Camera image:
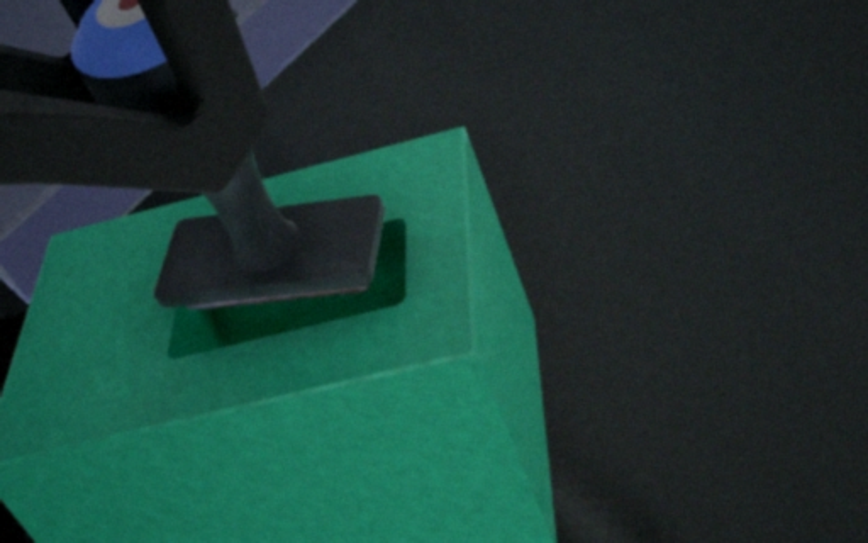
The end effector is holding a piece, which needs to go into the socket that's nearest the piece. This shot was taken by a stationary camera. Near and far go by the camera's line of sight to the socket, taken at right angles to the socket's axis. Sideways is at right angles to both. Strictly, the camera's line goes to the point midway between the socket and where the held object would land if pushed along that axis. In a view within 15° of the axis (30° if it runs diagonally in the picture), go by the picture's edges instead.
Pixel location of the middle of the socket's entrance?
(288, 287)
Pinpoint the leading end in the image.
(284, 277)
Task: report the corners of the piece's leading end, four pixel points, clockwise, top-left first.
(204, 261), (381, 240), (370, 295), (188, 314)
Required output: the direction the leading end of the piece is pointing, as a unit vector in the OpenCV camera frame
[0.28, 0.65, 0.71]
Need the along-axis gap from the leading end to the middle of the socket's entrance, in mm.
2.3 mm
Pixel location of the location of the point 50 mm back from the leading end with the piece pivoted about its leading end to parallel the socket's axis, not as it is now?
(161, 38)
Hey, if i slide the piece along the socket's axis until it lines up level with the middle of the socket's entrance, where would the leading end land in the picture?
(289, 287)
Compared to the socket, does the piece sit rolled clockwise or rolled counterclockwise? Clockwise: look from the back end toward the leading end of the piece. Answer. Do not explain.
clockwise
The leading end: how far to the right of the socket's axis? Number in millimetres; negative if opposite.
0.2
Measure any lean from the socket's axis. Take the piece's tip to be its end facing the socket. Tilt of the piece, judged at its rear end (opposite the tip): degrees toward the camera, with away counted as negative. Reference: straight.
5.8°
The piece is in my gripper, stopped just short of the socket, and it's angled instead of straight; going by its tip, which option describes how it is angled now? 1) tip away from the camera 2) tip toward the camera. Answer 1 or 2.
1
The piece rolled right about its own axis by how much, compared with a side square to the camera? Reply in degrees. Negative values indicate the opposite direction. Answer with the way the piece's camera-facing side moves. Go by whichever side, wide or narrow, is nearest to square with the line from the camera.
-31.9
